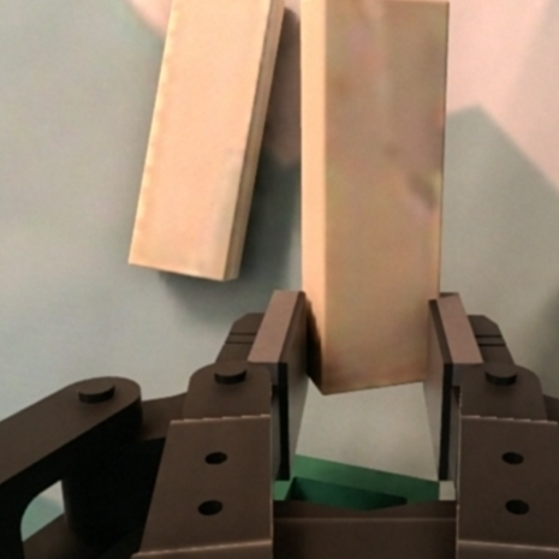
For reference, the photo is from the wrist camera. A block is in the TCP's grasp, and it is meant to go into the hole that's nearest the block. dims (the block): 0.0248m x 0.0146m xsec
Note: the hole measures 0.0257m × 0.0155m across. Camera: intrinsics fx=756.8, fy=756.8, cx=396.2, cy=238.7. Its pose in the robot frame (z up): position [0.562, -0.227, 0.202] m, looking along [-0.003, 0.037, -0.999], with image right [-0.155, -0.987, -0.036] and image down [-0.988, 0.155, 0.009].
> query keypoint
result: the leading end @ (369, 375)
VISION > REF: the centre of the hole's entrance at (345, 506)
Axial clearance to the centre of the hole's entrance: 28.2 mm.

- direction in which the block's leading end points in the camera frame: [-0.02, 0.98, 0.21]
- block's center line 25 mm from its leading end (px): (370, 258)
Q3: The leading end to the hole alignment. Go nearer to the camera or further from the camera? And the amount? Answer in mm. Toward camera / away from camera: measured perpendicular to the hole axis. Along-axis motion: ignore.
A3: 4 mm nearer
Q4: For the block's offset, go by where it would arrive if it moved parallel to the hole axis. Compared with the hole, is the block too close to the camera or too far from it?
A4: Too far
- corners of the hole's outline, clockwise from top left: (293, 475), (408, 498), (403, 540), (277, 515)
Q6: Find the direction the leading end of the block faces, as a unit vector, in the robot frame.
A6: [-0.96, 0.18, -0.20]
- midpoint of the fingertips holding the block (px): (366, 347)
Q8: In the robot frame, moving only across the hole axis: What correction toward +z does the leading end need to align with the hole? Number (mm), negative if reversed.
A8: 4
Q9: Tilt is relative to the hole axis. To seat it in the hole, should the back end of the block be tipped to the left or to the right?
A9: right
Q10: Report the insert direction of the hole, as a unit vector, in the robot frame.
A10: [-0.92, 0.32, -0.21]
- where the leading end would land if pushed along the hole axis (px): (348, 495)
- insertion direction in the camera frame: [-0.16, 0.96, 0.22]
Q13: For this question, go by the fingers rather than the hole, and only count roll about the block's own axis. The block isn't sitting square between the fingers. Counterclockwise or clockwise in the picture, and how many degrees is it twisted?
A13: Counterclockwise, 20°
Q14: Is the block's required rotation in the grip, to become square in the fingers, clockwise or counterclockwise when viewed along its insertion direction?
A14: Clockwise
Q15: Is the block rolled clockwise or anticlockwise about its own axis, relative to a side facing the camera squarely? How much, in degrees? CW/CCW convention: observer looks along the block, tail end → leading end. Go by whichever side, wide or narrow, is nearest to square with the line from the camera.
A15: 20° anticlockwise
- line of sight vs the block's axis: 68°
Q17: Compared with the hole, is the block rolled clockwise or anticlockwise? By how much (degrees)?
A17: 27° anticlockwise
